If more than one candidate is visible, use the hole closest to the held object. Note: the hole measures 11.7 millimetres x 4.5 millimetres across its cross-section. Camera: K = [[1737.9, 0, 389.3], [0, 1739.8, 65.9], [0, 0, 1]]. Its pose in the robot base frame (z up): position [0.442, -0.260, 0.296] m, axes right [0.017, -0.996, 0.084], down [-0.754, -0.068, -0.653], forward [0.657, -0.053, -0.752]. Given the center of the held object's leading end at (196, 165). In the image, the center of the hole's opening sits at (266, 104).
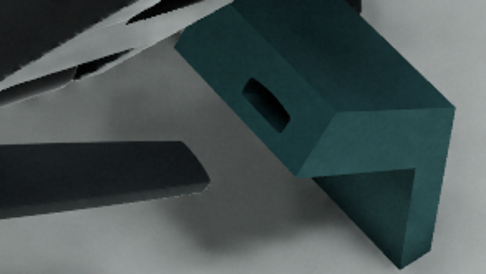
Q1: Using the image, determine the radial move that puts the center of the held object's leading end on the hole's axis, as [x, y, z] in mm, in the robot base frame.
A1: [8.0, 2.0, 5.6]
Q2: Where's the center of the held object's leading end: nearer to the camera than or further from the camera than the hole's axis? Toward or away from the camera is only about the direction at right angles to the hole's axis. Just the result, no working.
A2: nearer
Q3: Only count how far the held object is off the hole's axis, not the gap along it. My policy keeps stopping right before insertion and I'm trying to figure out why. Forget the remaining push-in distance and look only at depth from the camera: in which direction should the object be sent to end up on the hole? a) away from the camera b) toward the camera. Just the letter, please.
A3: a
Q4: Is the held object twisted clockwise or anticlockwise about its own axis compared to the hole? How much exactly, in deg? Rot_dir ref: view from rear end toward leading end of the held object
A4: 6 deg clockwise
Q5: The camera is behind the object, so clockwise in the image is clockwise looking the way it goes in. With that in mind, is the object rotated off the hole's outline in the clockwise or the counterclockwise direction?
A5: It's rotated off in the clockwise direction.
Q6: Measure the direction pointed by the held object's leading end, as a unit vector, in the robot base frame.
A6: [0.54, -0.63, -0.56]
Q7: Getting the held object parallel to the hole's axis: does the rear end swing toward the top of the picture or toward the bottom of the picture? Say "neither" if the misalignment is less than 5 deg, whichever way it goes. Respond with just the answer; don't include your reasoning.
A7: neither
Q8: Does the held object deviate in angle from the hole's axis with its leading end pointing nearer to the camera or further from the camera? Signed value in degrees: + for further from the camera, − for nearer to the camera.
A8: 0
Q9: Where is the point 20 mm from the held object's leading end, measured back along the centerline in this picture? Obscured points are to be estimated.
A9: (109, 171)
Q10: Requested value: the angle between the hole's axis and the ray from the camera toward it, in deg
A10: 40
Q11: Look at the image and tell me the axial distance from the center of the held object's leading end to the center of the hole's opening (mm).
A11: 20.0
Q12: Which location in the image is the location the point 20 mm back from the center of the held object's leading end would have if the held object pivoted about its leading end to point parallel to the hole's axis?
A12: (110, 172)
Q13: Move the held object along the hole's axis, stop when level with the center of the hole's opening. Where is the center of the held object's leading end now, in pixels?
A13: (273, 160)
